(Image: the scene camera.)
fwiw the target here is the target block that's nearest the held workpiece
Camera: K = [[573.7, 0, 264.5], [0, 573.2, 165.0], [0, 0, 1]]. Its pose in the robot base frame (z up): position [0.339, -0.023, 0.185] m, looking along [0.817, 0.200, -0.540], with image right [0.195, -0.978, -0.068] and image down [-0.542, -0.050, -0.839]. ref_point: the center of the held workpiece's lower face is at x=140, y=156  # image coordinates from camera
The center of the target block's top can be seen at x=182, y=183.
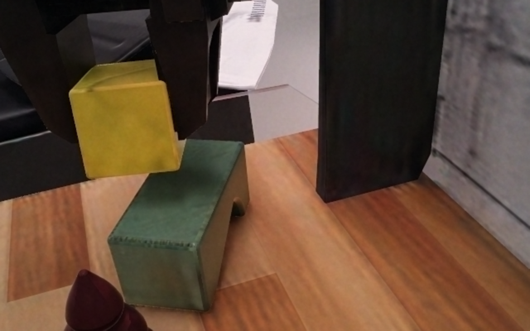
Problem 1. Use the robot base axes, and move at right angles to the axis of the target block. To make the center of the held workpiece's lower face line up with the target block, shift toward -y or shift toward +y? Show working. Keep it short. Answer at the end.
Move to the right ≈ 11.7 mm, along [0.43, -0.90, 0.00]
Move further from the camera ≈ -3.1 mm, along [0.90, 0.43, 0.00]
y: 11.7 × -0.9 + -3.1 × 0.43 = -11.9 mm
Final answer: -y

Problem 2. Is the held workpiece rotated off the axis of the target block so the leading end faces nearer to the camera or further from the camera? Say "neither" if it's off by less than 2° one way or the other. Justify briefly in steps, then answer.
If it were straight, the held workpiece would be seen about 60° from end-on
It's seen about 68° from end-on
Its top leans 68 - 60 = 8° further from the camera, so its leading end points nearer to the camera
Final answer: Nearer

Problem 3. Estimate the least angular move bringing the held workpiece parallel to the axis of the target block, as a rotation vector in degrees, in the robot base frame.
[3, -7, 0]

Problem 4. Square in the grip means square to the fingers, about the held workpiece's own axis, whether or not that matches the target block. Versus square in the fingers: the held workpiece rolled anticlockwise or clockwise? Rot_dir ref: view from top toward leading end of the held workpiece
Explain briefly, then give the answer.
Across its leading end, its midline runs from x=97, y=161 to x=184, y=152
Square in the fingers, that would run from x=99, y=158 to x=183, y=154
So it's rolled about 8° anticlockwise
Final answer: Anticlockwise

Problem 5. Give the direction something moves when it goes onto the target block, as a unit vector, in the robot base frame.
[0.00, 0.00, -1.00]

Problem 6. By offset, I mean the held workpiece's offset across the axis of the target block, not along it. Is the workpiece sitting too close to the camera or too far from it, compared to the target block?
Too far

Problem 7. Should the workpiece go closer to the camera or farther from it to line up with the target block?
Closer

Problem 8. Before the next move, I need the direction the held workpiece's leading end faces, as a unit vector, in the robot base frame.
[-0.13, -0.05, -0.99]

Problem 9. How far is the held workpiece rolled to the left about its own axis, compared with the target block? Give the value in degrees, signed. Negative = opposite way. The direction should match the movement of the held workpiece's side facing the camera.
-14

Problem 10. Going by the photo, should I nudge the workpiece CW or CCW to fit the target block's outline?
Nudge it 14° CW.

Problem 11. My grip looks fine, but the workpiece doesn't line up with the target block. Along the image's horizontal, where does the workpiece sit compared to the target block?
To the left of it.

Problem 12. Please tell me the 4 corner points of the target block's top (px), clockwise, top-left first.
x=171, y=136, x=244, y=139, x=197, y=246, x=104, y=238

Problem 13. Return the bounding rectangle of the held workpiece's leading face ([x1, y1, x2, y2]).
[86, 136, 188, 180]

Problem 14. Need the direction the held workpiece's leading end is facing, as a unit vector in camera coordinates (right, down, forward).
[0.09, 0.90, 0.42]

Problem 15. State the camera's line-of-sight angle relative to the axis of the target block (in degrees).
57°

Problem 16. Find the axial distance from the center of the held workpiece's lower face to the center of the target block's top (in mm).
11.6 mm

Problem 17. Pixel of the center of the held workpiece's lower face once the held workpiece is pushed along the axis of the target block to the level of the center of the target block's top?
x=147, y=185
